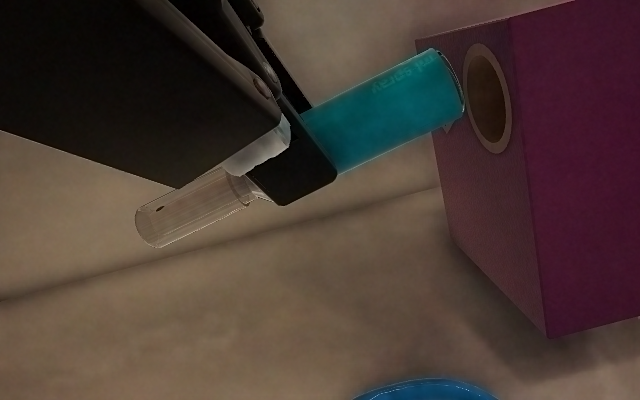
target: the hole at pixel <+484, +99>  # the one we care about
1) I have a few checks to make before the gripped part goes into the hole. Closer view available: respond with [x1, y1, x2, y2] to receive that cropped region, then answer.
[270, 0, 570, 300]
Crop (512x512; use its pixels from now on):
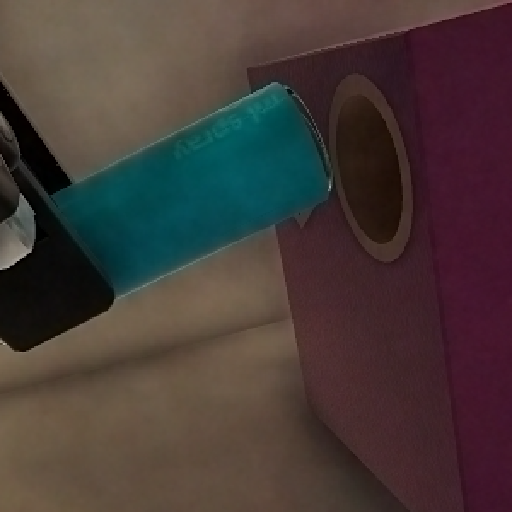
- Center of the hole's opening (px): (366, 170)
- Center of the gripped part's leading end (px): (310, 137)
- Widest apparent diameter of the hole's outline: 152 px
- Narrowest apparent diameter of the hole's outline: 60 px
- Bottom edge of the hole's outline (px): (381, 244)
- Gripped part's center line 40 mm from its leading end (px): (113, 233)
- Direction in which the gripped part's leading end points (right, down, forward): [0.89, -0.42, -0.16]
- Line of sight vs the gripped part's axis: 79°
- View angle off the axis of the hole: 68°
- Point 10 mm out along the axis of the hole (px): (308, 185)
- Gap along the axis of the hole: 3 mm
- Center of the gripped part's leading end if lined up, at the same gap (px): (347, 175)
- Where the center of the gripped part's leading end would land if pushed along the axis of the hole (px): (327, 132)
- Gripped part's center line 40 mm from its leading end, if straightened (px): (98, 192)
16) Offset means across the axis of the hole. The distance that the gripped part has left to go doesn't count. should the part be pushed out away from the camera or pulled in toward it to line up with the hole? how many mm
pulled in toward the camera, 14 mm
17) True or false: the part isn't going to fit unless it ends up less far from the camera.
True
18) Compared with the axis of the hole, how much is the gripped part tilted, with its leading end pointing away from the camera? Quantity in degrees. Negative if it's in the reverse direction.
-8
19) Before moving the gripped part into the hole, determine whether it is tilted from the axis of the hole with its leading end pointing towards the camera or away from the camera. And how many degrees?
Towards, 8°
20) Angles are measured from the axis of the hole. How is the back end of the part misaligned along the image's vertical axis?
Tilted down
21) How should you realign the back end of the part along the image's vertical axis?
Tilt it up
